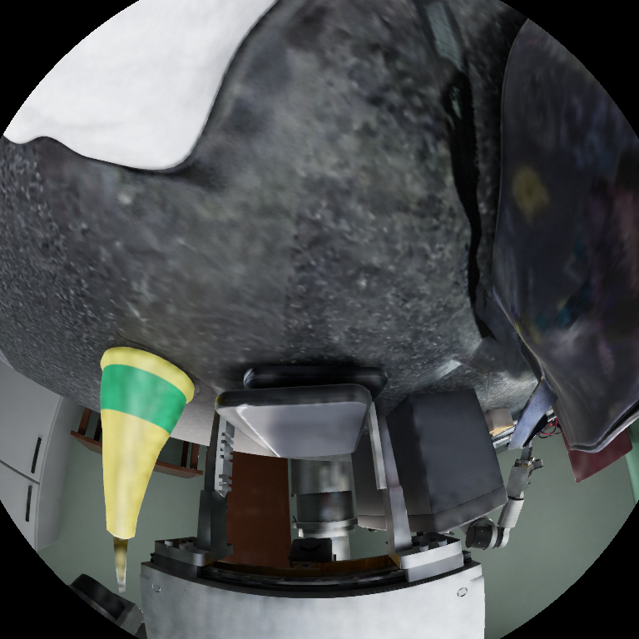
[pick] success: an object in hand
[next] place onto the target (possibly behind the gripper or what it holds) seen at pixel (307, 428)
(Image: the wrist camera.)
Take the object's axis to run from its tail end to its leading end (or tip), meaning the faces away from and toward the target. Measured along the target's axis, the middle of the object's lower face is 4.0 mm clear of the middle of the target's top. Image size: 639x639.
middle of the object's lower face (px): x=306, y=428
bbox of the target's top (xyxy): [245, 380, 390, 449]
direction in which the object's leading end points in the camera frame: [-0.05, -0.77, 0.64]
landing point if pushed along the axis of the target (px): x=305, y=422
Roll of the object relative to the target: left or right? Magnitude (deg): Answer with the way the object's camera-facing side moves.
12 degrees left
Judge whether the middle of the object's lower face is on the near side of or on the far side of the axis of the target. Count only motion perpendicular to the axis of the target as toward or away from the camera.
near side
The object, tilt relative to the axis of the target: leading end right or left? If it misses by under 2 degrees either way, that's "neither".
neither
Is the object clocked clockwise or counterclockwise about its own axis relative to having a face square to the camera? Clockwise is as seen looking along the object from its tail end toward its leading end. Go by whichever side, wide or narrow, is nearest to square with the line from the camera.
counterclockwise
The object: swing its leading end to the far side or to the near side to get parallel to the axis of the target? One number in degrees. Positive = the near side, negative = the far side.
-2
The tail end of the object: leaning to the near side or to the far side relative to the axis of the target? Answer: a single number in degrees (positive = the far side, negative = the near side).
+2
